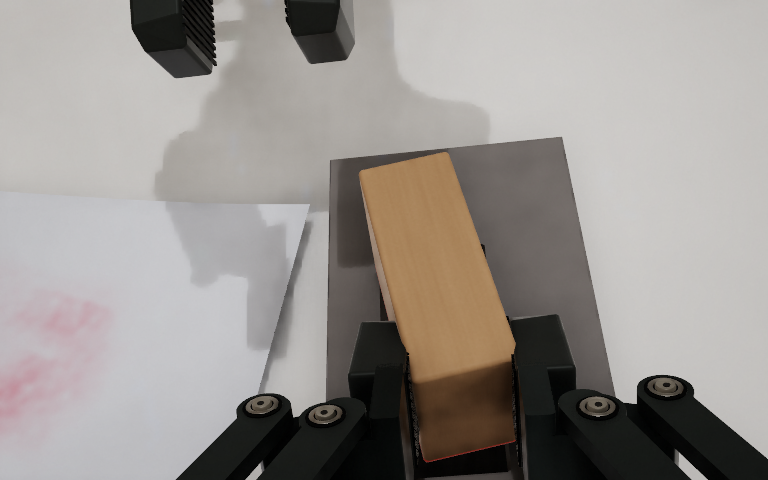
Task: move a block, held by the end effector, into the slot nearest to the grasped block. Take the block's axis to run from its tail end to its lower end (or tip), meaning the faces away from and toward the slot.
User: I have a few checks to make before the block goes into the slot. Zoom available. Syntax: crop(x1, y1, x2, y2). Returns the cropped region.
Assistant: crop(210, 80, 610, 480)
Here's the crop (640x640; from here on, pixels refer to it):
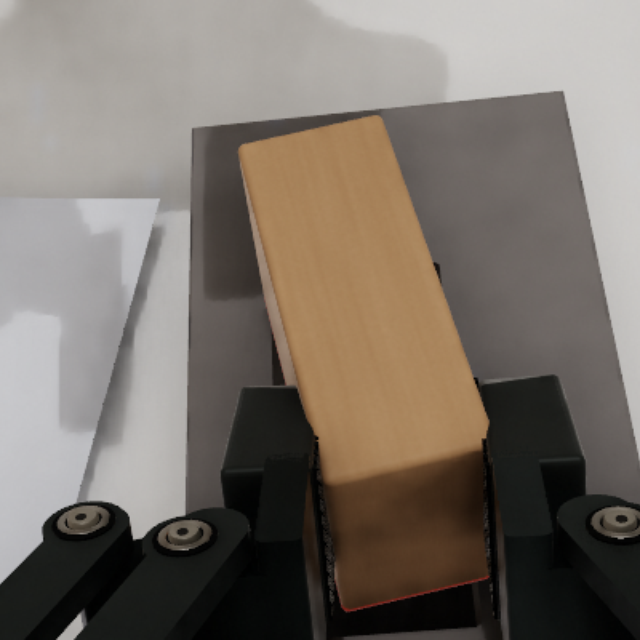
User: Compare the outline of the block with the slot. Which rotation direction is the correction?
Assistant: Clockwise
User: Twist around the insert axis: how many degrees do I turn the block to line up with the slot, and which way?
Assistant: 10°, clockwise
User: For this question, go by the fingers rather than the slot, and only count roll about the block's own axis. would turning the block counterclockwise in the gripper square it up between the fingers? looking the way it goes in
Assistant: no
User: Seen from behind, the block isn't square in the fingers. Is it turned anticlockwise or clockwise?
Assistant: anticlockwise
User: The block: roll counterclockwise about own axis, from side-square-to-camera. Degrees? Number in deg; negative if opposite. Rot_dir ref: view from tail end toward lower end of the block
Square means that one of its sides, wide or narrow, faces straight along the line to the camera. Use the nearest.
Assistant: 9
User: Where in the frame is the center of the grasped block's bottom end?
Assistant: (369, 427)
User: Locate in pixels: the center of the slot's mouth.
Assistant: (366, 435)
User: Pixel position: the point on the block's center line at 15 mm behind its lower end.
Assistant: (362, 357)
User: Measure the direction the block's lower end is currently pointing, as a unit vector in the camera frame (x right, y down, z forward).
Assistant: [0.10, 0.61, 0.79]
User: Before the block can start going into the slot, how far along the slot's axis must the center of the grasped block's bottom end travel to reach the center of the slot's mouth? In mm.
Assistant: 1.2 mm
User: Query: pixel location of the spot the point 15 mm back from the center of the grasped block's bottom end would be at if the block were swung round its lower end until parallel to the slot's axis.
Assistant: (359, 357)
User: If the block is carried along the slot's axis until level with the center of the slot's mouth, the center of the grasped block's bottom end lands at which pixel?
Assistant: (369, 432)
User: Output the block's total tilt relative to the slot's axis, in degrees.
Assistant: 1°
